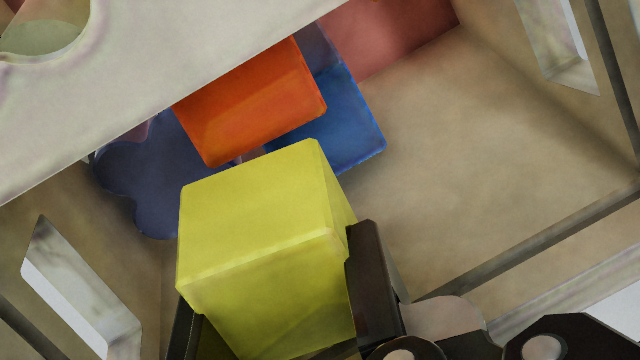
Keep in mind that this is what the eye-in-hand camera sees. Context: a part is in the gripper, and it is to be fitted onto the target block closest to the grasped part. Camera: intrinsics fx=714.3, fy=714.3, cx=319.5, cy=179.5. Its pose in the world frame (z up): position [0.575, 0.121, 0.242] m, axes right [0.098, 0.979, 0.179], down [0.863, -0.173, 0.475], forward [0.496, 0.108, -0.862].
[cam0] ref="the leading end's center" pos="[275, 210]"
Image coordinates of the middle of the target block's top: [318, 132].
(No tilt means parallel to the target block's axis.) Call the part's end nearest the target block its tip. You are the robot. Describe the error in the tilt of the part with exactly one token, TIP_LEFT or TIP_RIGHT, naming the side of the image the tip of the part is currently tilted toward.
TIP_RIGHT

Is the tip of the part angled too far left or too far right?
Too far right

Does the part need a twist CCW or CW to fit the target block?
It needs a 4° twist CCW.

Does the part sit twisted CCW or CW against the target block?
It sits twisted 4° CW.

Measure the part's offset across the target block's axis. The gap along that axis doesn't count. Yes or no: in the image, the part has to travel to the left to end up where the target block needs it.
No

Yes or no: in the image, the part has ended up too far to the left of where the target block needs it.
Yes

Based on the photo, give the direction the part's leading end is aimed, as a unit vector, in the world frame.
[-0.16, 0.08, -0.98]

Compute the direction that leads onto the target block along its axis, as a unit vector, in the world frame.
[0.00, 0.00, -1.00]

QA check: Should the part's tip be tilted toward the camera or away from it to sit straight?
The tip should be tilted 9° away from the camera.

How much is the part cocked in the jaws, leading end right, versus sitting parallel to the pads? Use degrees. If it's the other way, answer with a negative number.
0

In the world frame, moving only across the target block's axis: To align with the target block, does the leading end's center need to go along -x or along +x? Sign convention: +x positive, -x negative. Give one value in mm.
1.3

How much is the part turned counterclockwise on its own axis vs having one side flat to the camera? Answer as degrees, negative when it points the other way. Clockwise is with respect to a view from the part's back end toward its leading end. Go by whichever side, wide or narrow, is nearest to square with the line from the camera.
19

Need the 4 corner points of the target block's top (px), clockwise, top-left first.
[241, 115], [343, 58], [390, 148], [295, 200]

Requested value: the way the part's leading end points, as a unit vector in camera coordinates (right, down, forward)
[-0.11, -0.62, 0.77]

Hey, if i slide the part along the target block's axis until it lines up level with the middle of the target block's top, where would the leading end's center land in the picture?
[257, 138]

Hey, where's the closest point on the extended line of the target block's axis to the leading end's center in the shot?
[347, 202]

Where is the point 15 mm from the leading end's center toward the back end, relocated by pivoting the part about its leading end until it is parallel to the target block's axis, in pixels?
[284, 249]
